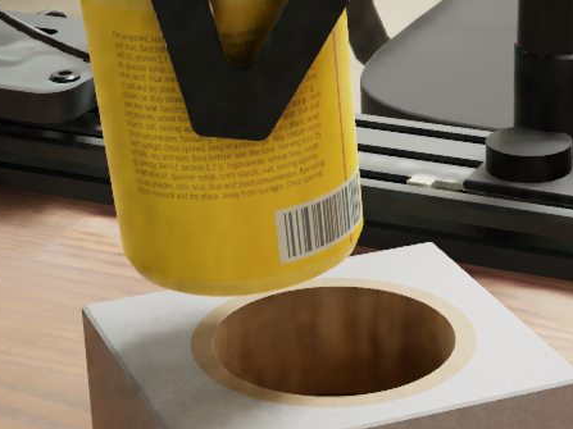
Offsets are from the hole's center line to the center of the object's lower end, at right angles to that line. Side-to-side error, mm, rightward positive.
-17.9 mm

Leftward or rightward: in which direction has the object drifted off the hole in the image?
Leftward

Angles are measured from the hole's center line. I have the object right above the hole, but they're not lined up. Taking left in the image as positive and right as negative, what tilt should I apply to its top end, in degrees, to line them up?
-4°
